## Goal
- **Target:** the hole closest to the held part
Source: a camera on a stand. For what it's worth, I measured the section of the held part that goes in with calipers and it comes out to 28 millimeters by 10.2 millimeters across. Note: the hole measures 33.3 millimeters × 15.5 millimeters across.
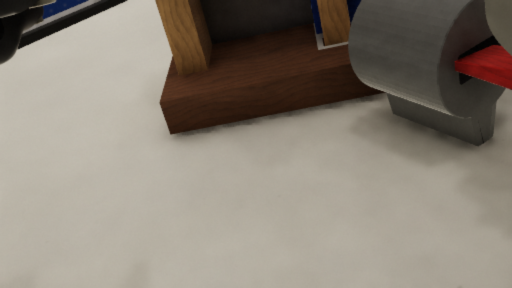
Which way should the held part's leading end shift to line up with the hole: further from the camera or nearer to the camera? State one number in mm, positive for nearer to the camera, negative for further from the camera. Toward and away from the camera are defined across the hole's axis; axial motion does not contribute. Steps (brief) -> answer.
Leading end at (473, 57), hole at (482, 56)
Gap along the axis ≈ 0.6 mm
Pushed straight in, it lands at (472, 57)
Its miss has a component of 8.9 px nearer to the camera
Scale that way ≈ 1.26 px/mm
Offset = 8.9 / 1.26 = 7.1 mm
=> -7.1

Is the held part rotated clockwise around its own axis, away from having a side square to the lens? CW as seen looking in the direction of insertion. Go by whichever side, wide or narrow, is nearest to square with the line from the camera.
No

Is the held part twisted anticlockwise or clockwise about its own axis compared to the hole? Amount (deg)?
8° clockwise
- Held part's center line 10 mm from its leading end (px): (491, 61)
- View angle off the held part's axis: 54°
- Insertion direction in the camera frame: [-0.57, -0.31, 0.76]
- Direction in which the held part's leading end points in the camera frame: [-0.56, -0.29, 0.78]
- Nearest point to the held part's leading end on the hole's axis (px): (483, 57)
